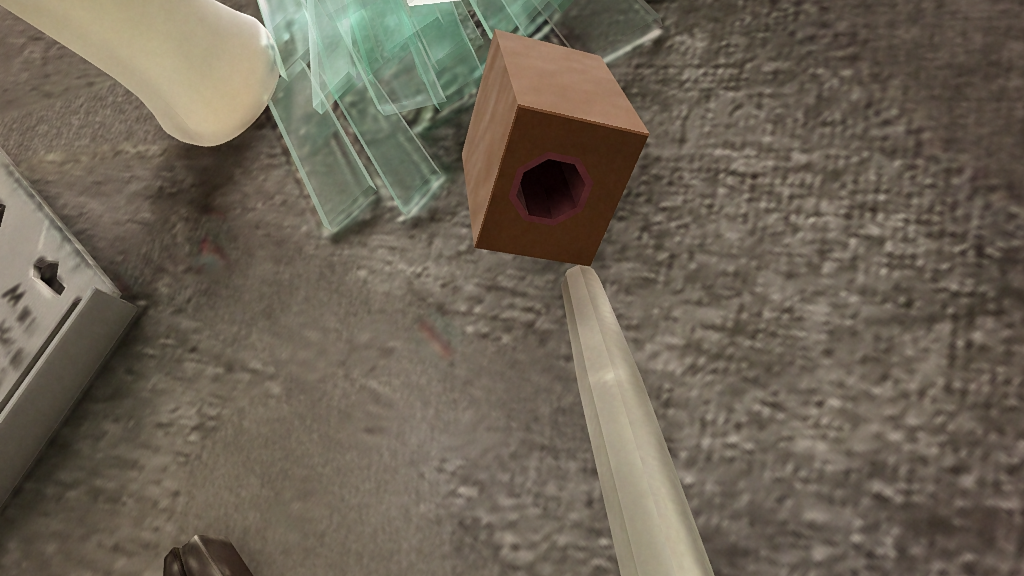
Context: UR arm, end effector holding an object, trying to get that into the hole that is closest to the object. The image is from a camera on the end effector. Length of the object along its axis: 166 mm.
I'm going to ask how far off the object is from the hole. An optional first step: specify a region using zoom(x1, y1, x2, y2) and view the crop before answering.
zoom(390, 120, 710, 440)
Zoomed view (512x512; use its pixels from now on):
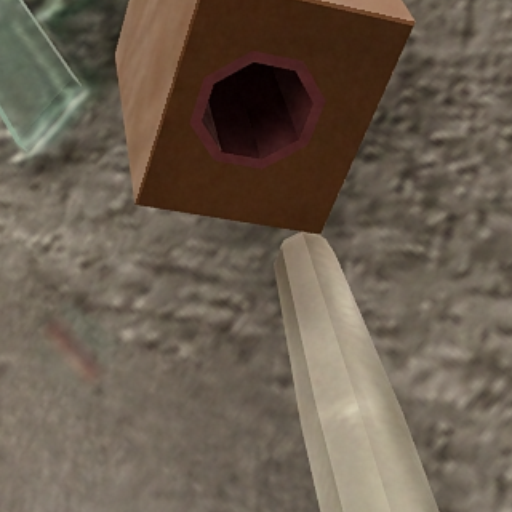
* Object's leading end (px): (302, 251)
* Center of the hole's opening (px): (257, 112)
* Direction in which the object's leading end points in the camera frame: [-0.10, -0.63, 0.77]
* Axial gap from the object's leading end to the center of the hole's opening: 28.1 mm
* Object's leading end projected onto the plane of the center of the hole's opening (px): (262, 128)
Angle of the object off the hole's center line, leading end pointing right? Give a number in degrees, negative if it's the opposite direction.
1
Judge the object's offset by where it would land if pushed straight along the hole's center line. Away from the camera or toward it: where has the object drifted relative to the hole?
Away from it
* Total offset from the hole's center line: 2.7 mm
